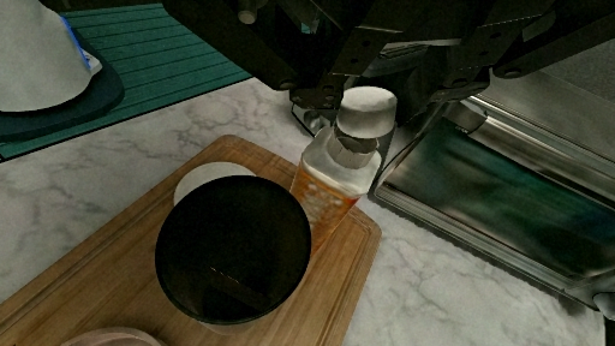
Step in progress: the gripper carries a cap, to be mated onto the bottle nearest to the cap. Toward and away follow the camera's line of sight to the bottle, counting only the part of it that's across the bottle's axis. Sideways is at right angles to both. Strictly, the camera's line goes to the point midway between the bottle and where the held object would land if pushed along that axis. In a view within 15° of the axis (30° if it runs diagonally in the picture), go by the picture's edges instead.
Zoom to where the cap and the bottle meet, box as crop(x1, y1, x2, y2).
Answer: crop(310, 80, 440, 210)
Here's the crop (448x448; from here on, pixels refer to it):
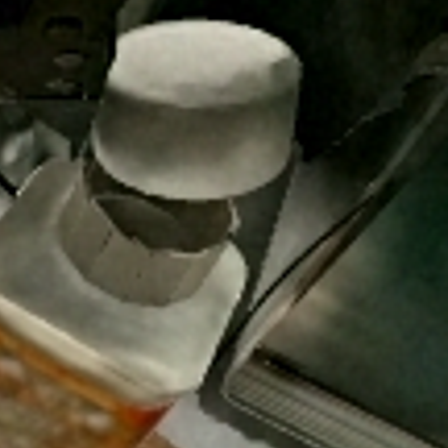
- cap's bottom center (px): (189,148)
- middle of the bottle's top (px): (161,195)
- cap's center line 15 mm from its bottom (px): (195,85)
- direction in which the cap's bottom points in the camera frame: [0.06, 0.74, 0.67]
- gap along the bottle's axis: 8.6 mm
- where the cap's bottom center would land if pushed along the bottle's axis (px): (173,176)
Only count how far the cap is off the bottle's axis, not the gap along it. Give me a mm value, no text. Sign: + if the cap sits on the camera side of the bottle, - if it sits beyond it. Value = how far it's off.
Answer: -7.9
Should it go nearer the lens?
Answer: Yes
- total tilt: 21 degrees
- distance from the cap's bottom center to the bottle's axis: 7.9 mm
